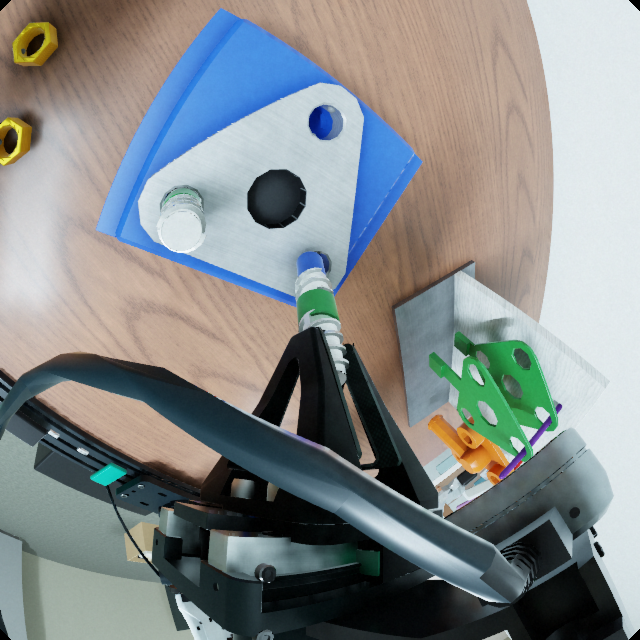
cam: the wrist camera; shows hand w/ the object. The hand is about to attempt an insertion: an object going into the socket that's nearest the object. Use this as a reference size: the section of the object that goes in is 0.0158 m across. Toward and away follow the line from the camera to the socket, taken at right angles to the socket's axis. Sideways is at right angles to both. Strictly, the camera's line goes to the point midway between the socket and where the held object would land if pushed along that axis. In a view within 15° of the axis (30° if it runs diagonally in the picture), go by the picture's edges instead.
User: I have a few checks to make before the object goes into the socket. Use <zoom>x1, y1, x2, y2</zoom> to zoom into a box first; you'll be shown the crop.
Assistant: <zoom>270, 190, 400, 320</zoom>
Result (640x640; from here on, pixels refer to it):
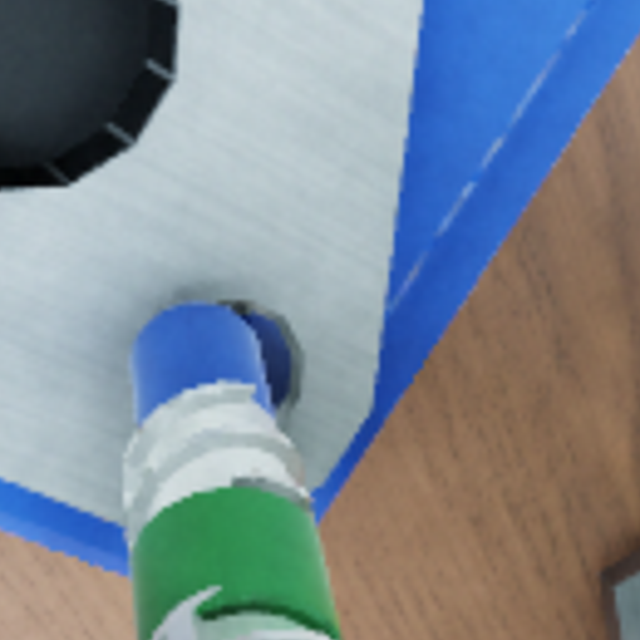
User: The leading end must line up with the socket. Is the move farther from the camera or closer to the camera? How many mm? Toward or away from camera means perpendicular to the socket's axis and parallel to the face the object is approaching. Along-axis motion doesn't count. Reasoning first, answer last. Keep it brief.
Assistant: Leading end at [192, 344], socket at [221, 384]
Gap along the axis ≈ 4.1 mm
Pushed straight in, it lands at [180, 332]
Its miss has a component of 66.3 px closer to the camera
Scale that way ≈ 6.61 px/mm
Offset = 66.3 / 6.61 = 10.0 mm
Answer: 10.0 mm farther
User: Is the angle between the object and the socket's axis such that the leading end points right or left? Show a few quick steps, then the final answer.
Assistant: Leading end at [192, 344]
30 mm back along its center line: [217, 502]
If it were straight, that would be at [297, 448]
The difference has a component of 94.9 px left
At about 9.29 px/mm, that's 94.9 / 9.29 = 10.2 mm
Its rear end leans asin(10.2 / 30) = 20° that way, so its leading end points right
Answer: Right
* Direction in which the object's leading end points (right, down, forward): [-0.11, -0.72, 0.69]
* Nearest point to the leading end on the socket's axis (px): [234, 397]
